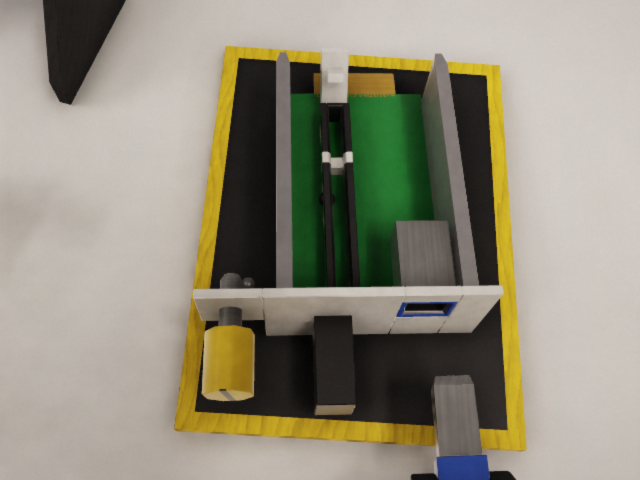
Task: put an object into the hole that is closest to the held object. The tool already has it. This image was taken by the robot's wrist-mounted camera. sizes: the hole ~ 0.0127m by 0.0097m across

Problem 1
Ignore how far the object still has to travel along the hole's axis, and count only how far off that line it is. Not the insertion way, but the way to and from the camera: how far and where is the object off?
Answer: 2.3 mm too far from the camera
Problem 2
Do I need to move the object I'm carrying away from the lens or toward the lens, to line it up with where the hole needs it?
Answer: I need to move it toward the lens.
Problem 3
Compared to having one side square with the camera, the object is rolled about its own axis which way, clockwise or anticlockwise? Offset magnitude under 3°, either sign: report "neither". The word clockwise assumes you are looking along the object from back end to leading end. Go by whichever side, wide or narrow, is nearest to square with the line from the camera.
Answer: Clockwise
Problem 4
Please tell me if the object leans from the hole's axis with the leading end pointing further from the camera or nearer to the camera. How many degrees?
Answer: 0°
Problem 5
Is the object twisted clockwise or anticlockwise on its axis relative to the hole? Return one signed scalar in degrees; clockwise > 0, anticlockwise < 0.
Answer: -8
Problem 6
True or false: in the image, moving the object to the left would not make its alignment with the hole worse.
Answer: True
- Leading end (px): x=450, y=378
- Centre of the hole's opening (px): x=426, y=309
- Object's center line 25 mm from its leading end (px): x=460, y=465
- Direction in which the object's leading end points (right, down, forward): [-0.02, -0.91, 0.42]
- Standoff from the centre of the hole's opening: 2.14 cm
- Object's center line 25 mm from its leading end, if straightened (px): x=460, y=465
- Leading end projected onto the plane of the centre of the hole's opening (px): x=443, y=310
